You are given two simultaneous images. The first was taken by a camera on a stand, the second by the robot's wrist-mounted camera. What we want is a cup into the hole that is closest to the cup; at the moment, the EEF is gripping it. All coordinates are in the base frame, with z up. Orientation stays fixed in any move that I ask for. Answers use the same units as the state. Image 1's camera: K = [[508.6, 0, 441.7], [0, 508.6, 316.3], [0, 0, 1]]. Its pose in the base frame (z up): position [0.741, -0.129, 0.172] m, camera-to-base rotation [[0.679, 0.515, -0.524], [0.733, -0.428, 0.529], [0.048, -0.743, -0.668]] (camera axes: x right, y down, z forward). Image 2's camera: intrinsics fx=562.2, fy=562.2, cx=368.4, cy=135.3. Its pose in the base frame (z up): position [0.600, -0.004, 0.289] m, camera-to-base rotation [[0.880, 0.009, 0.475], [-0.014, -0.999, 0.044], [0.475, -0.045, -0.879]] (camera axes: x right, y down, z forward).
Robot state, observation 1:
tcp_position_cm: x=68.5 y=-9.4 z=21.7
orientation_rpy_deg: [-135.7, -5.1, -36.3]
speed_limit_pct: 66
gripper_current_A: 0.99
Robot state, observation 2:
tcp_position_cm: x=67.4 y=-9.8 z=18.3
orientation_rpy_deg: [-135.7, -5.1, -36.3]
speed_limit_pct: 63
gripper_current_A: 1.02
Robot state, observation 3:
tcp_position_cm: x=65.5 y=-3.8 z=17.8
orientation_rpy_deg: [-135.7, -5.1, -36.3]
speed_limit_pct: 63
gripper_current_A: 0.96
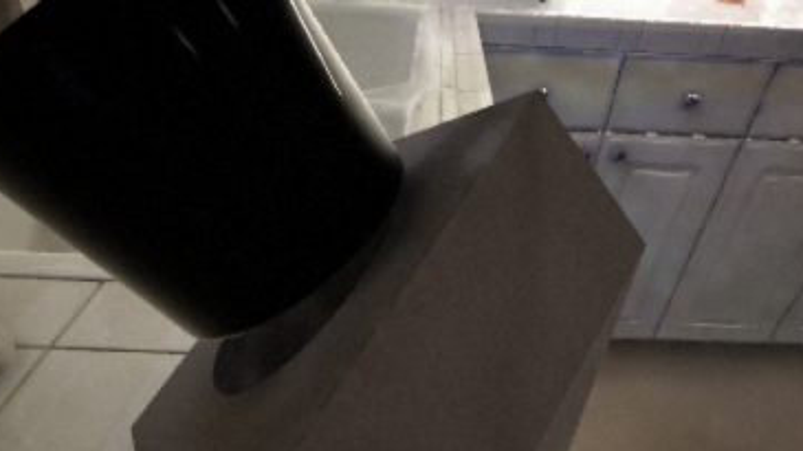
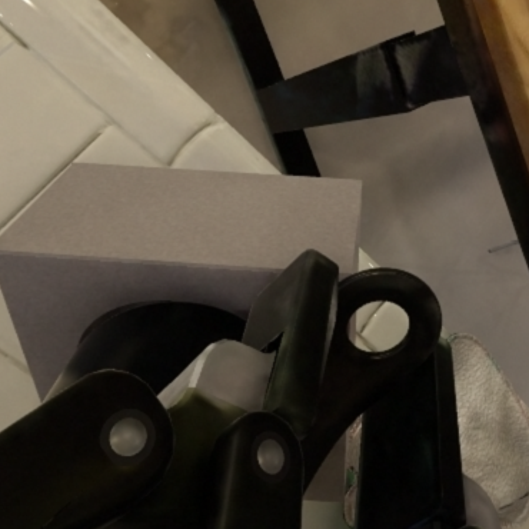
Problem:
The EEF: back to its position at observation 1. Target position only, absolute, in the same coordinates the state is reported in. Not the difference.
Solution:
x=68.5 y=-9.4 z=21.7
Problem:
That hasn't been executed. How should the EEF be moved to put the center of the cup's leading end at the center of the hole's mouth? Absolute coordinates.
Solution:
x=65.7 y=-4.0 z=16.9
